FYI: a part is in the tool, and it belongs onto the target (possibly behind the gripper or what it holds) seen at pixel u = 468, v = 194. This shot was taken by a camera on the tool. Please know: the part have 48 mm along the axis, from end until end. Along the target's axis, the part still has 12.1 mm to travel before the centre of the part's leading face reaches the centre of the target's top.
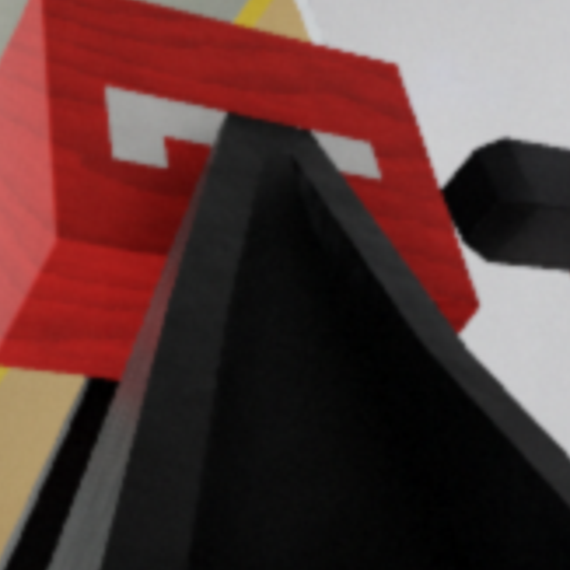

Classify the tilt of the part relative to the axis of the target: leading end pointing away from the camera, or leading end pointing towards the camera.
Towards
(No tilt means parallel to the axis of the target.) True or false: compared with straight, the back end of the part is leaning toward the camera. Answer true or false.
false
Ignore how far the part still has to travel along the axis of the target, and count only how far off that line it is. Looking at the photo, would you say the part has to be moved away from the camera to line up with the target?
Yes
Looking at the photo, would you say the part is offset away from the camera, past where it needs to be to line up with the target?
No
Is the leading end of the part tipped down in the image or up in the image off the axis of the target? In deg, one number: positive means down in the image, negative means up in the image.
3
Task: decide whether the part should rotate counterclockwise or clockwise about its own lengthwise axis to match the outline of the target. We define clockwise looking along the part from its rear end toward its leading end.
Clockwise
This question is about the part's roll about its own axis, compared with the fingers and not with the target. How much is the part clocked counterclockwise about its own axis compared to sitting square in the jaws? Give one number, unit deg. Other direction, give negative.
5
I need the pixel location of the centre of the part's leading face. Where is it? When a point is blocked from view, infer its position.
[399, 226]
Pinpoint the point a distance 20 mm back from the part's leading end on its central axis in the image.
[252, 199]
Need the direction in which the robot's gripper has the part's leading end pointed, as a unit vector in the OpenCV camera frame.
[0.84, 0.25, 0.48]
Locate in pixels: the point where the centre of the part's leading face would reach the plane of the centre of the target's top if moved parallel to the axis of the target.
[473, 235]
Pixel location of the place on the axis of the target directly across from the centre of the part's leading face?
[395, 183]
